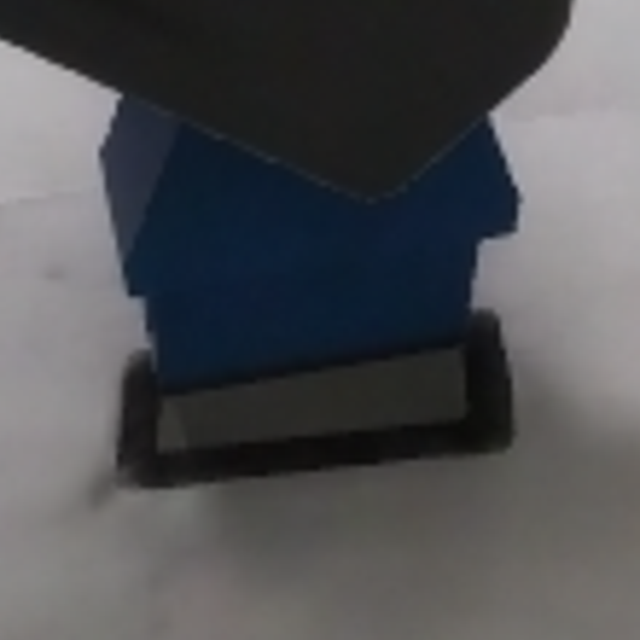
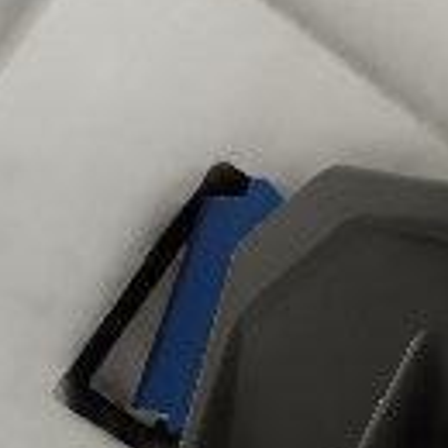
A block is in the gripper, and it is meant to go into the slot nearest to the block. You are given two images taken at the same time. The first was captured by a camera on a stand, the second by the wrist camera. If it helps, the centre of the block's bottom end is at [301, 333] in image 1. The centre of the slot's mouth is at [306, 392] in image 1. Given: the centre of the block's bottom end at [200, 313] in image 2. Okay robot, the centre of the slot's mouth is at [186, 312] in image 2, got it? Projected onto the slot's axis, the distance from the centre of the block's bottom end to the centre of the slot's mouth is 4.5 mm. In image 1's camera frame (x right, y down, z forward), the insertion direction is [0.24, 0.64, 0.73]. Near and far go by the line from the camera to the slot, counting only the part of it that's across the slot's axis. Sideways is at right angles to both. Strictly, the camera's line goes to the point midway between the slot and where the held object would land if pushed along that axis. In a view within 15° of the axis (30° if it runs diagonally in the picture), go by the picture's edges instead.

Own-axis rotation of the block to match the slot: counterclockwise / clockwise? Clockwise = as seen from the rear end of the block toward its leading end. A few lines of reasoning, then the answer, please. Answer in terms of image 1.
Across its leading end, its midline runs from [152, 358] to [448, 308]
Matched to the slot, that would run from [151, 333] to [454, 333]
So it's rolled about 13° counterclockwise
=> clockwise
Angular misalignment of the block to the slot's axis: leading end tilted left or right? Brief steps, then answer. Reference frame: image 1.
Leading end at [301, 333]
10 mm back along its center line: [303, 207]
If it were straight, that would be at [270, 201]
The difference has a component of 30.4 px right
At about 18.7 px/mm, that's 30.4 / 18.7 = 1.6 mm
Its rear end leans asin(1.6 / 10) = 9° that way, so its leading end points left
=> left
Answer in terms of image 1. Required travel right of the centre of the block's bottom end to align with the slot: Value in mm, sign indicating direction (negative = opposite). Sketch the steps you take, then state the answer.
Leading end at [301, 333], slot at [306, 392]
Gap along the axis ≈ 4.5 mm
Pushed straight in, it lands at [313, 385]
Its miss has a component of 8.7 px right
Scale that way ≈ 16.23 px/mm
Offset = 8.7 / 16.23 = 0.5 mm
=> -0.5
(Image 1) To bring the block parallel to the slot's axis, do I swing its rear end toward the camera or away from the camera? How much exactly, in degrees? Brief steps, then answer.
Leading end at [301, 333]
10 mm back along its center line: [303, 207]
If it were straight, that would be at [270, 201]
The difference has a component of 11.3 px toward the camera
At about 11.51 px/mm, that's 11.3 / 11.51 = 1.0 mm
Its rear end leans asin(1.0 / 10) = 6° that way, so its leading end points away from the camera
=> away, 6°
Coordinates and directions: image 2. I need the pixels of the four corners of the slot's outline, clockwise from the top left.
[219, 192], [286, 241], [154, 431], [85, 384]
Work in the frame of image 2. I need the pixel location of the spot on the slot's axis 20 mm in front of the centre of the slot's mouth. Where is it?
[262, 358]
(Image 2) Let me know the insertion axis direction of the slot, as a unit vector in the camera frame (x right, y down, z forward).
[-0.29, -0.12, 0.95]
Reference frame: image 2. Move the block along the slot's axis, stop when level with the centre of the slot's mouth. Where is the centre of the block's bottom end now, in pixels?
[184, 303]
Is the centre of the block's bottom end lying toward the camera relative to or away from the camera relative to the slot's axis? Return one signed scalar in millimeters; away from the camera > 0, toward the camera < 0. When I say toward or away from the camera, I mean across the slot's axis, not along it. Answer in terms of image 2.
-0.5
